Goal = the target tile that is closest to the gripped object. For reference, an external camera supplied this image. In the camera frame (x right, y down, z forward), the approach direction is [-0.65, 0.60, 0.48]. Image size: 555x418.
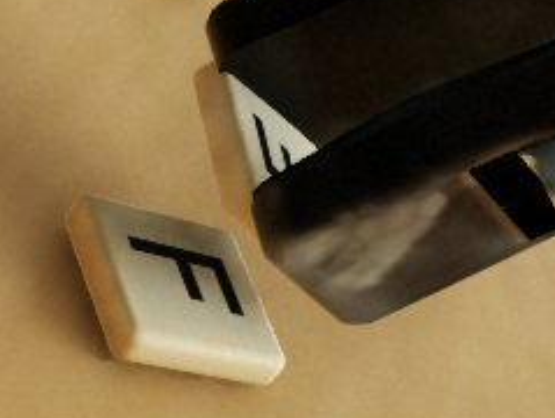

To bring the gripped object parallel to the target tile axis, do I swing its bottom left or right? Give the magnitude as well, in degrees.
Right, 20°
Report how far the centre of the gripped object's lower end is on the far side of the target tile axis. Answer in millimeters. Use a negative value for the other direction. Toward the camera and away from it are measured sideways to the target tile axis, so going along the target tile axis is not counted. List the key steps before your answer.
Bottom at x=255, y=187, target tile at x=187, y=277
Gap along the axis ≈ 7.1 mm
Pushed straight on, it lands at x=217, y=234
Its miss has a component of 52.5 px to the far side
Scale that way ≈ 5.27 px/mm
Offset = 52.5 / 5.27 = 10.0 mm
So: 10.0
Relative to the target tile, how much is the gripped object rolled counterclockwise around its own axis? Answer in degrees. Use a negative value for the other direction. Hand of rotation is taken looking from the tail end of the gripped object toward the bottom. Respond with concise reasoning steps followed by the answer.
Across its bottom, its midline runs from x=239, y=119 to x=273, y=259
Matched to the target tile, that would run from x=235, y=115 to x=277, y=263
So it's rolled about 5° clockwise
So: -5
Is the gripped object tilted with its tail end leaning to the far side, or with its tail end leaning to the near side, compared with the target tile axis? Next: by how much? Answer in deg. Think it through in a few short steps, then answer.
If it were straight, the gripped object would be seen about 61° from end-on
It's seen about 71° from end-on
Its tail end leans 71 - 61 = 10° to the far side, so its bottom points to the near side
So: Far side, 10°
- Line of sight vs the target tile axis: 57°
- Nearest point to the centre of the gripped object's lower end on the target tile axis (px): x=226, y=229
